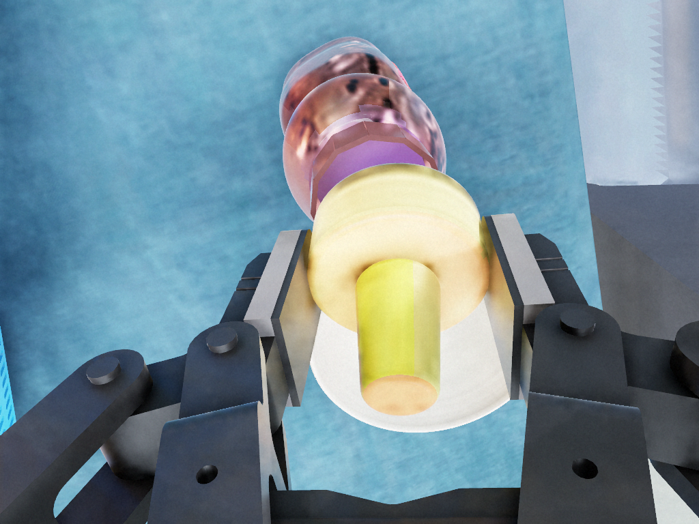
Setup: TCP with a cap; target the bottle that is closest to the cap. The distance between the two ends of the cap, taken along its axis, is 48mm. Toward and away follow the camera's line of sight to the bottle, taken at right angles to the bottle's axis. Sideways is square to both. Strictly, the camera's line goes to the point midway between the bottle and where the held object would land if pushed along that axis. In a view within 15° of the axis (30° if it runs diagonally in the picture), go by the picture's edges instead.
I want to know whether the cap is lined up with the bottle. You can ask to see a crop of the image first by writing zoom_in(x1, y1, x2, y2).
zoom_in(200, 10, 580, 390)
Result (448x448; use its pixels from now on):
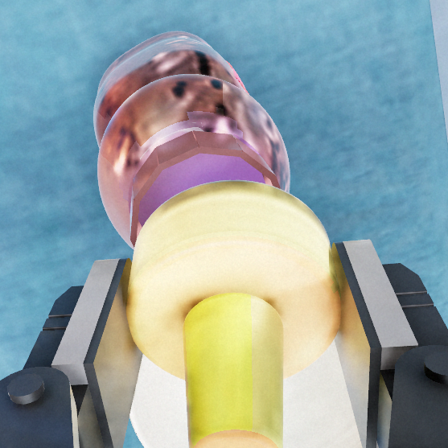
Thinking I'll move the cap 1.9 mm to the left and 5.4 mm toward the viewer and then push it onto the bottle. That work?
No. Swing the cap's rear end 11.9° to the right and 12.9° toward the viewer, pivoting on its leading end. Then make that move, and push it straight on.
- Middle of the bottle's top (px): (209, 226)
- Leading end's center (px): (231, 259)
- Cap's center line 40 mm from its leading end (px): (234, 415)
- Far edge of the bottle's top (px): (233, 292)
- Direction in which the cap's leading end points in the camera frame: [0.05, -0.68, 0.73]
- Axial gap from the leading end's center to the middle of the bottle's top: 8.3 mm
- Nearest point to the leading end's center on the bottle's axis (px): (214, 240)
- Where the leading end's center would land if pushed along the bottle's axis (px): (225, 244)
